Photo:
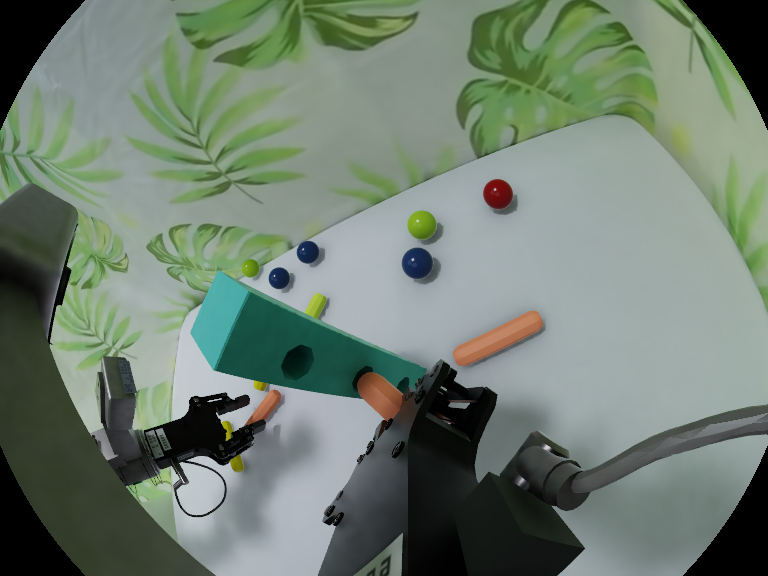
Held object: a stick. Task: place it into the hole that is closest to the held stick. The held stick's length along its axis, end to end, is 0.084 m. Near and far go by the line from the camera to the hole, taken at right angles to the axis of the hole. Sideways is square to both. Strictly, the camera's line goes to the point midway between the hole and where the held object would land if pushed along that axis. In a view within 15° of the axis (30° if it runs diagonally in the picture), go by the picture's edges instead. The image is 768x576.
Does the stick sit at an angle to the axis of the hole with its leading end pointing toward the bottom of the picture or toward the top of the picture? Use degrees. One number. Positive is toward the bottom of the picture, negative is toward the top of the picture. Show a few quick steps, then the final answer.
Leading end at (364, 379)
30 mm back along its center line: (395, 407)
If it were straight, that would be at (399, 400)
The difference has a component of 8.5 px toward the bottom of the picture
At about 1.58 px/mm, that's 8.5 / 1.58 = 5.4 mm
Its tail end leans asin(5.4 / 30) = 10° that way, so its leading end points toward the top of the picture
Answer: -10
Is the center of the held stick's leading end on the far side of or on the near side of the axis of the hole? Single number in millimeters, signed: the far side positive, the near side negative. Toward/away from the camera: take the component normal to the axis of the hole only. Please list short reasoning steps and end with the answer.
Leading end at (364, 379), hole at (363, 379)
Gap along the axis ≈ 2.5 mm
Pushed straight in, it lands at (361, 378)
Its miss has a component of 1.6 px to the near side
Scale that way ≈ 0.8 px/mm
Offset = 1.6 / 0.8 = 2.0 mm
Answer: -2.0
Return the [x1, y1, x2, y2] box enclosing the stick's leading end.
[355, 371, 373, 388]
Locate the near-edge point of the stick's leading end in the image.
(359, 377)
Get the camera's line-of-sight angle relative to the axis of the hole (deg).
57 degrees
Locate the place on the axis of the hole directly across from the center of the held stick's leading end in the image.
(365, 380)
